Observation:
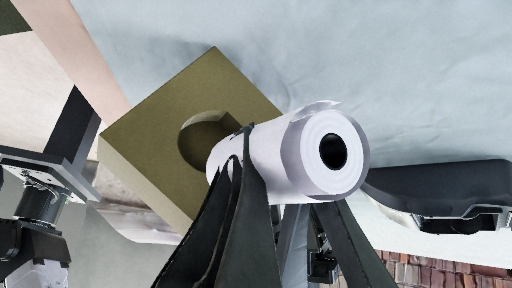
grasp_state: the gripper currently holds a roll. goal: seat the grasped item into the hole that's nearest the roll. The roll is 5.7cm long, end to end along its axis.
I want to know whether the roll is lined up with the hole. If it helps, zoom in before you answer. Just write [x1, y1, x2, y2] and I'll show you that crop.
[160, 58, 390, 288]
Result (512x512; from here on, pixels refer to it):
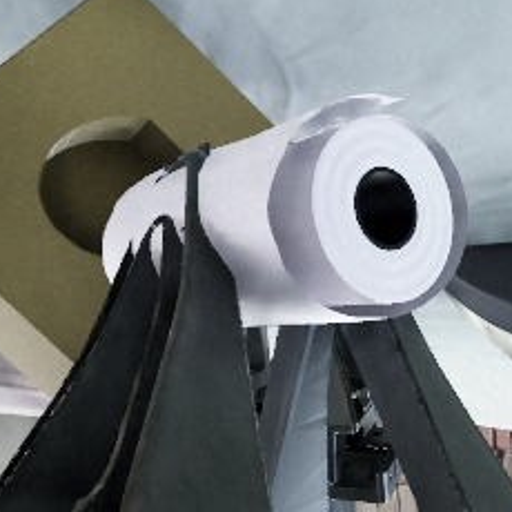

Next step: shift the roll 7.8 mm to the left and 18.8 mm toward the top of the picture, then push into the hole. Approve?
No. Swing the roll's rear end 4.4° to the left and 8.7° toward the top of the picture, pivoting on its leading end. Then make that move, and push it straight in.

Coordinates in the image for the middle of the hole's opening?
(125, 188)

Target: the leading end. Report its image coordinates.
(188, 247)

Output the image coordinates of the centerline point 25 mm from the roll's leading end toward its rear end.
(253, 233)

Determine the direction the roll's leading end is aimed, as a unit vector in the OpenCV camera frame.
[-0.50, 0.17, 0.85]

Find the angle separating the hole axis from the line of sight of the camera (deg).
27.9

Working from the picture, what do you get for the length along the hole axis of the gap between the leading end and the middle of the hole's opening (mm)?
19.7

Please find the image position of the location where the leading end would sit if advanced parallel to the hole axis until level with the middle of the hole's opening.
(153, 269)
